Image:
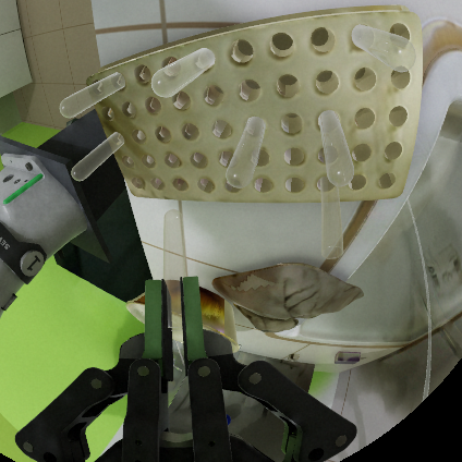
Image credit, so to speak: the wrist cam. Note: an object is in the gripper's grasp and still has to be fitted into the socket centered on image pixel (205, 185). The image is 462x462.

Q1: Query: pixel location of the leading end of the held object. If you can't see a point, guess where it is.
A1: (173, 211)
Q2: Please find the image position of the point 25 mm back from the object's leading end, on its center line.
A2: (173, 246)
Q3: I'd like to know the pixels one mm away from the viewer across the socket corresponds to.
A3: 1.0
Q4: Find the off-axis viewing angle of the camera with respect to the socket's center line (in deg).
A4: 45
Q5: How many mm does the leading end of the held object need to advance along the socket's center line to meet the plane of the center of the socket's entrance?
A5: 35.6 mm
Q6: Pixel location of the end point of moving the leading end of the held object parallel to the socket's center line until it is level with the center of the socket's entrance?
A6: (194, 176)
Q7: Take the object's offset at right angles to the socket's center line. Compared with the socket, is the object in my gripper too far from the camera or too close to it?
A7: It's too close to the camera.
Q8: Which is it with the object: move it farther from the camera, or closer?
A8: Move it farther from the camera, 2.0 mm.
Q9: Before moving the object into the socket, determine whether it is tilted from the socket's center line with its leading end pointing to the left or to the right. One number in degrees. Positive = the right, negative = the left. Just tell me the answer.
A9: -25
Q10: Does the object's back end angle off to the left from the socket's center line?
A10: no
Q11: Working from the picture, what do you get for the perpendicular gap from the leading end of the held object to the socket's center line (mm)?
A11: 10.1
